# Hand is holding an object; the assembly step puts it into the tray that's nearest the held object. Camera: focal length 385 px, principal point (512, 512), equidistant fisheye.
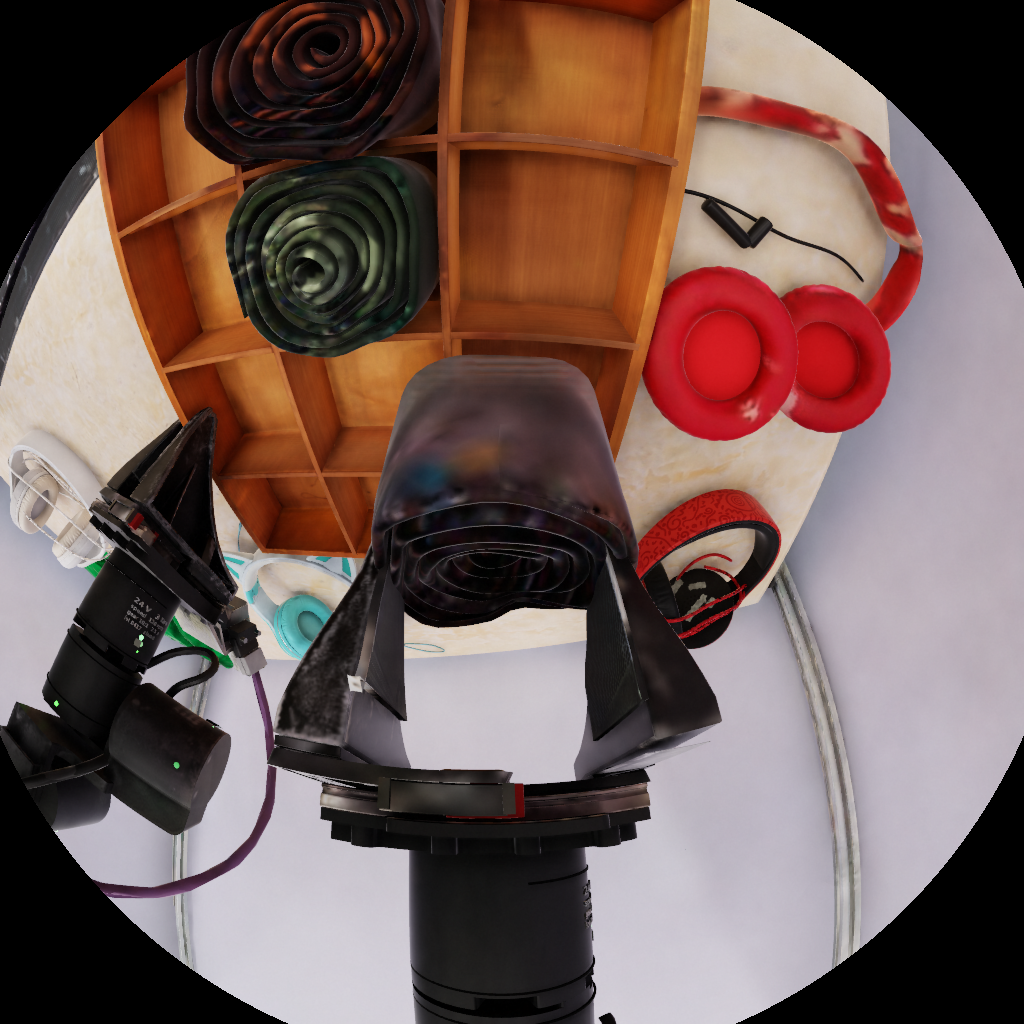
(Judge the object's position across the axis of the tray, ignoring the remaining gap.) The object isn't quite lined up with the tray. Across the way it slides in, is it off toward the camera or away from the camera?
toward
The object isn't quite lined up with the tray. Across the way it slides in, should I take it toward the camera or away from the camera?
away
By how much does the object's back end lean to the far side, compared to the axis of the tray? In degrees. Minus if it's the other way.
5
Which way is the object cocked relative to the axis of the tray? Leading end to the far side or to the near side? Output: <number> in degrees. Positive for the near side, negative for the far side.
5
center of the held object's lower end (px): (497, 435)
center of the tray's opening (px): (537, 415)
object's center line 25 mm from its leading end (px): (497, 479)
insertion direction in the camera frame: [-0.03, -0.76, 0.65]
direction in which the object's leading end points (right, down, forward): [-0.03, -0.82, 0.57]
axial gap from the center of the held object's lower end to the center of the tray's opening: 25 mm
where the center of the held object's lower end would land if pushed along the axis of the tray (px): (497, 402)
